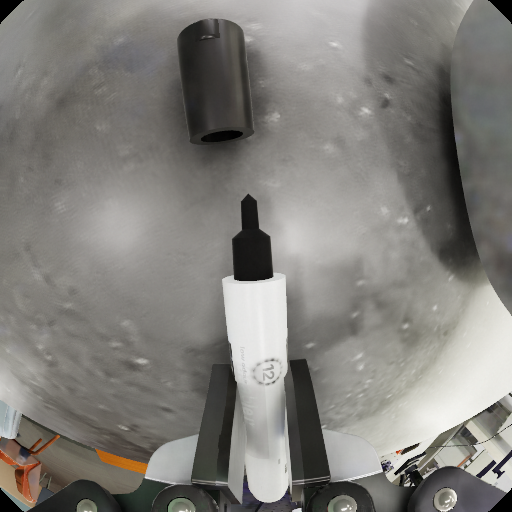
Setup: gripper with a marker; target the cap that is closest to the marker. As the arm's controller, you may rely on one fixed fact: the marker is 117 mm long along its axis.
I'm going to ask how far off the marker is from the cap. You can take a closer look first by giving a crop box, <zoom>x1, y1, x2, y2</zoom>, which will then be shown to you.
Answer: <zoom>150, 90, 400, 340</zoom>
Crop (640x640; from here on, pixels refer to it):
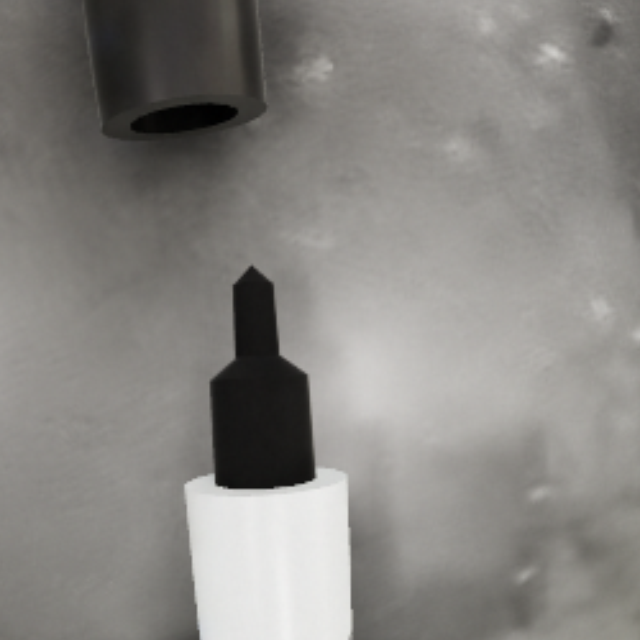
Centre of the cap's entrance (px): x=184, y=119
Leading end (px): x=251, y=264
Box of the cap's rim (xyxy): [129, 103, 238, 133]
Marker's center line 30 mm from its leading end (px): x=271, y=567
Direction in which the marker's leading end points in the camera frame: [-0.06, -0.99, -0.08]
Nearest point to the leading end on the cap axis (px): x=204, y=271
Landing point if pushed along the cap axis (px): x=231, y=113
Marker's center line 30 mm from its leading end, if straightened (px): x=289, y=545
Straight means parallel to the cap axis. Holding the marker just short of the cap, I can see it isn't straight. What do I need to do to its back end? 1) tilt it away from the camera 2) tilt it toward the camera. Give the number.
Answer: 1
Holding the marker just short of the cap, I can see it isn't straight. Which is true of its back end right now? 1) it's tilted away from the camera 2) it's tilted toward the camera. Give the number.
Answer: 2
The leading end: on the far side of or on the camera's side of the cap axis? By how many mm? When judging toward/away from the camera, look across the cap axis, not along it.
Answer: Far side, 0.4 mm
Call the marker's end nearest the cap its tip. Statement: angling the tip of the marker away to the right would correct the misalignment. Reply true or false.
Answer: false
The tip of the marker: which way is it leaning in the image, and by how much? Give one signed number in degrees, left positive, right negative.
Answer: -4.4°
